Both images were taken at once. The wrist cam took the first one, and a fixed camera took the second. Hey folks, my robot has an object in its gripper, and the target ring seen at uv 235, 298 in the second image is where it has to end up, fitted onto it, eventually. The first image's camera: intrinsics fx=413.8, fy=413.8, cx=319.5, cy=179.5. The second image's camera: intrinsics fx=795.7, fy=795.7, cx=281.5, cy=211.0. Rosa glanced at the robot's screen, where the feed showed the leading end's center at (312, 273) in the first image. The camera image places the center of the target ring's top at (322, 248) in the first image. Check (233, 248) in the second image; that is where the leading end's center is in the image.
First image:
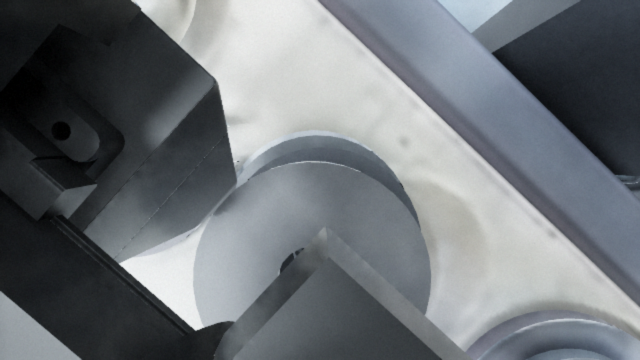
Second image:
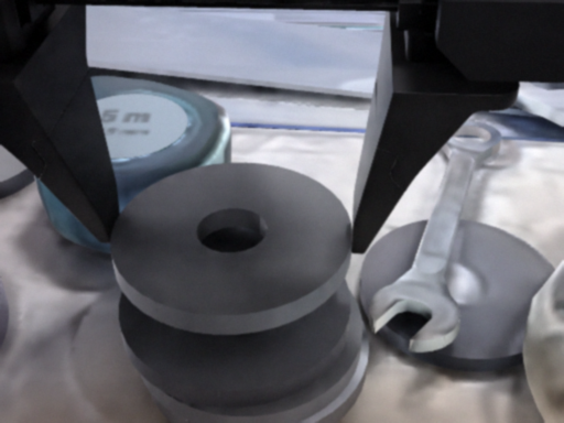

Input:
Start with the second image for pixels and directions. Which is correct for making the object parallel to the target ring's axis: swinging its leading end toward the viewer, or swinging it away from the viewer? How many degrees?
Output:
away, 1°
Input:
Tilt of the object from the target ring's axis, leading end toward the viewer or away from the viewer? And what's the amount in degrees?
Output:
toward, 1°
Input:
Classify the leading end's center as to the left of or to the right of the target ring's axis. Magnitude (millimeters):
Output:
0 mm
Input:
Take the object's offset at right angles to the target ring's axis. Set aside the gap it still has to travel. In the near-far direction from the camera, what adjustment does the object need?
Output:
Move it nearer the camera.
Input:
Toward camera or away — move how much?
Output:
6 mm toward the camera.
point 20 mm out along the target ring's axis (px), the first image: (323, 261)
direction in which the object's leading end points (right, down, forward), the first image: [-0.01, -0.08, 1.00]
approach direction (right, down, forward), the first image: [-0.01, -0.06, 1.00]
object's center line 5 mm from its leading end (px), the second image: (232, 236)
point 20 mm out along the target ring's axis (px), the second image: (232, 252)
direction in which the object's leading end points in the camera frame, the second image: [0.02, 0.79, 0.61]
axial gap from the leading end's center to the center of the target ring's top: 16 mm
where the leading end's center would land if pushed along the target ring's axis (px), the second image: (235, 286)
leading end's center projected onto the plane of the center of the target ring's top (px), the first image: (312, 261)
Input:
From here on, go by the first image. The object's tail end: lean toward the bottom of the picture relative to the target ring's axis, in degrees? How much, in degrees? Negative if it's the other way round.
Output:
+1
